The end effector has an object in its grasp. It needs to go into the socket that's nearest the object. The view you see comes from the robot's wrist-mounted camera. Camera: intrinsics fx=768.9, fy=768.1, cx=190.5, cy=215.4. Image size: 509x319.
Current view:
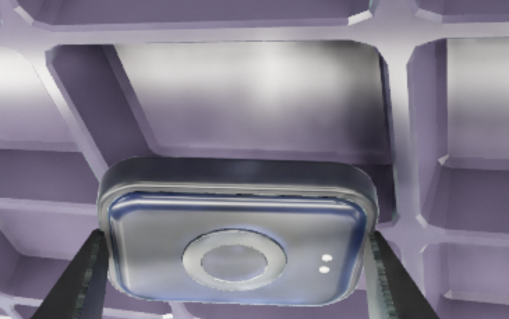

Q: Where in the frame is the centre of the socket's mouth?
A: (228,143)
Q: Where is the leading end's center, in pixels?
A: (234,219)
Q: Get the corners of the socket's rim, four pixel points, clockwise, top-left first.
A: (36,45), (383,40), (400,230), (127,210)
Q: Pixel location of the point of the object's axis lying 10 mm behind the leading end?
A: (234,261)
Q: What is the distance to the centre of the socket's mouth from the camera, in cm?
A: 16.4 cm
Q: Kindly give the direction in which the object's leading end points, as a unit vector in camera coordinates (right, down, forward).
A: [0.04, -0.78, 0.62]
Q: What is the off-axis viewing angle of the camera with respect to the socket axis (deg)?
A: 53°
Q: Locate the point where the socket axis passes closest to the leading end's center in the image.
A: (207,212)
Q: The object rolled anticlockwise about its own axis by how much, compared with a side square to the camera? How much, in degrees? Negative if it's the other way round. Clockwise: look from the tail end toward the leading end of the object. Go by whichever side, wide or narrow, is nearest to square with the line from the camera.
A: -2
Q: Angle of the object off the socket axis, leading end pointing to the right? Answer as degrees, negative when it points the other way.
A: -12
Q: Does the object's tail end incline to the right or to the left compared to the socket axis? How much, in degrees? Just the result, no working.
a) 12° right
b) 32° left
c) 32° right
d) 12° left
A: a
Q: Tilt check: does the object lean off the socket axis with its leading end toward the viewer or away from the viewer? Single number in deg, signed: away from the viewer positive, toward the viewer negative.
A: 7
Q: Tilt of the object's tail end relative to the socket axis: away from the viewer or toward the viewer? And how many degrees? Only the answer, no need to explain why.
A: toward, 7°
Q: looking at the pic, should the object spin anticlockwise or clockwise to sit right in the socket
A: anticlockwise
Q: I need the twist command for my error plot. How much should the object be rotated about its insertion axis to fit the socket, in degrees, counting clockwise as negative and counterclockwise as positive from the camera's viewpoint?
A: 15°
